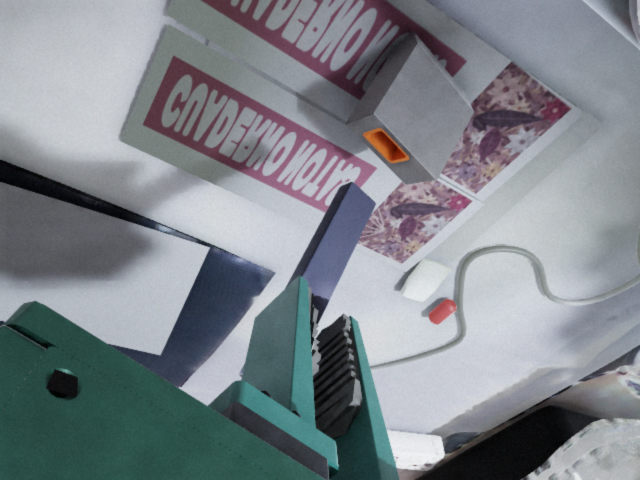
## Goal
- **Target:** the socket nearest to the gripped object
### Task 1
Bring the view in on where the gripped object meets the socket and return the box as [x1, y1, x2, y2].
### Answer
[260, 90, 480, 310]
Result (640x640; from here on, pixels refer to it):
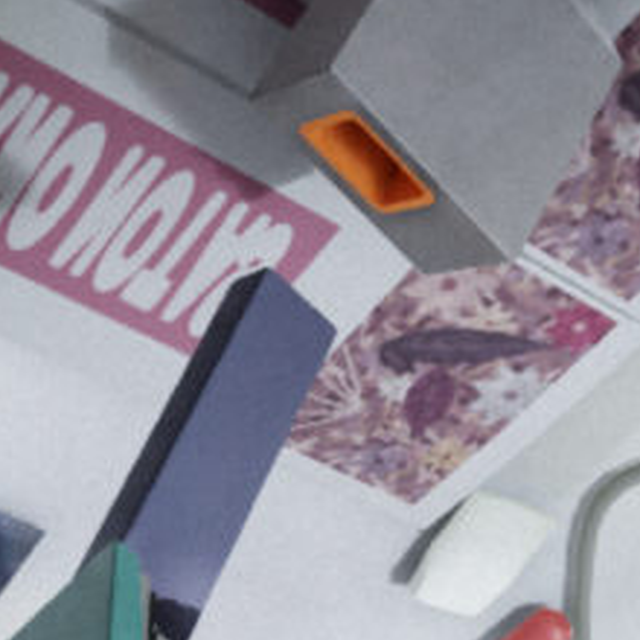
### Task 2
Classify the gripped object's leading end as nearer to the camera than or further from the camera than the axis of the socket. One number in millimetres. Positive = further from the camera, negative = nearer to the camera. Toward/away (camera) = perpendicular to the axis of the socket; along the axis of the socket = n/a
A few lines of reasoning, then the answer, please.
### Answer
Leading end at (285, 304), socket at (366, 164)
Gap along the axis ≈ 29.4 mm
Pushed straight in, it lands at (373, 158)
Its miss has a component of 8.6 px nearer to the camera
Scale that way ≈ 3.37 px/mm
Offset = 8.6 / 3.37 = 2.6 mm
Answer: -2.6
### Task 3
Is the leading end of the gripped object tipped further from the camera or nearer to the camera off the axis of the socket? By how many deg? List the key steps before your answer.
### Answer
If it were straight, the gripped object would be seen about 65° from end-on
It's seen about 57° from end-on
Its back end leans 65 - 57 = 8° nearer to the camera, so its leading end points further from the camera
Answer: Further, 8°
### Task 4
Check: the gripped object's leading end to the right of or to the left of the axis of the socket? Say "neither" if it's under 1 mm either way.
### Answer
neither
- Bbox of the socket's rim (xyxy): [305, 117, 428, 207]
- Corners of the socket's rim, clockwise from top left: (305, 132), (353, 117), (428, 195), (378, 207)
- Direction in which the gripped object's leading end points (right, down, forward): [0.42, -0.79, 0.44]
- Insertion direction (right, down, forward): [0.50, -0.81, 0.31]
